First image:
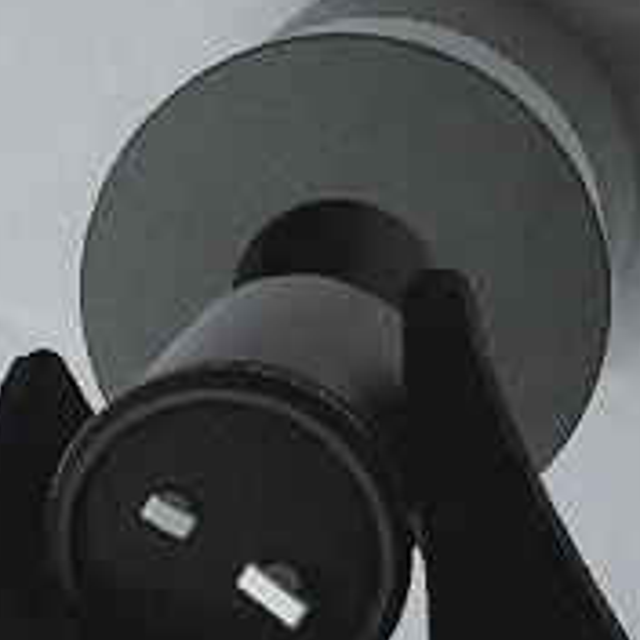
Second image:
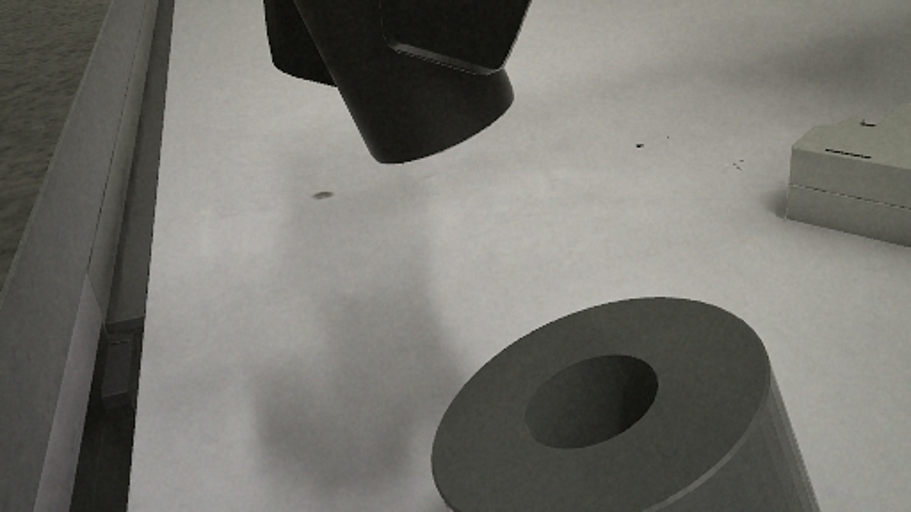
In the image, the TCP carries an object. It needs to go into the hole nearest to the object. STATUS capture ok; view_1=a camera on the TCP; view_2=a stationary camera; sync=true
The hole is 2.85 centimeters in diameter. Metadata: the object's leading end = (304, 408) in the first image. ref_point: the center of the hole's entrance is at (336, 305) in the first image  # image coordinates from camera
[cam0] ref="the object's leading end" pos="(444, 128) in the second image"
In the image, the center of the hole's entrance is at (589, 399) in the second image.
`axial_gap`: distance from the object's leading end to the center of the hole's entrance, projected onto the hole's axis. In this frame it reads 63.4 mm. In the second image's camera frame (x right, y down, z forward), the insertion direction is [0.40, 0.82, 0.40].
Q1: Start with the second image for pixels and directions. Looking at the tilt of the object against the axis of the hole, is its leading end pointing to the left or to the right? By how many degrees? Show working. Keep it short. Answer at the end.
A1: Leading end at (444, 128)
10 mm back along its center line: (421, 78)
If it were straight, that would be at (421, 78)
The difference has a component of 0.2 px to the right
At about 5.75 px/mm, that's 0.2 / 5.75 = 0.0 mm
Its back end leans asin(0.0 / 10) = 0° that way
Final answer: 0 deg
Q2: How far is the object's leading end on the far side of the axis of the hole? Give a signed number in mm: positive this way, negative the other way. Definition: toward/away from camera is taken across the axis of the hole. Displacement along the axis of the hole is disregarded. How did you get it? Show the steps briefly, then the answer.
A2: The second image: leading end at (444, 128), hole at (589, 399)
The first image: leading end at (304, 408), hole at (336, 305)
Let g be the gap along the axis, d the offset away from the second image's camera, and s the offset to the right in the second image
s ≈ -3.7 mm
In the second image it looks 53.5 mm out along the axis: 0.82 g + 0.58 d + 0.01 s = 53.5
In the first image it looks 2.6 mm across the axis (right is positive): 0.99 d + 0.14 s = 2.6
Solving: g = 63.1 mm, d = 3.1 mm
Final answer: 3.1
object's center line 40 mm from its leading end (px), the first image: (231, 537)
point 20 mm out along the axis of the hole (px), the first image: (317, 337)
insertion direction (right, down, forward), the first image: [0.22, -0.26, 0.94]
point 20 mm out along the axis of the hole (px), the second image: (554, 321)
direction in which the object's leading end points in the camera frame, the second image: [0.40, 0.82, 0.41]
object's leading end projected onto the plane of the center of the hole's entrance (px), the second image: (569, 398)
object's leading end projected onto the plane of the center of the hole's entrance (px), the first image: (368, 289)
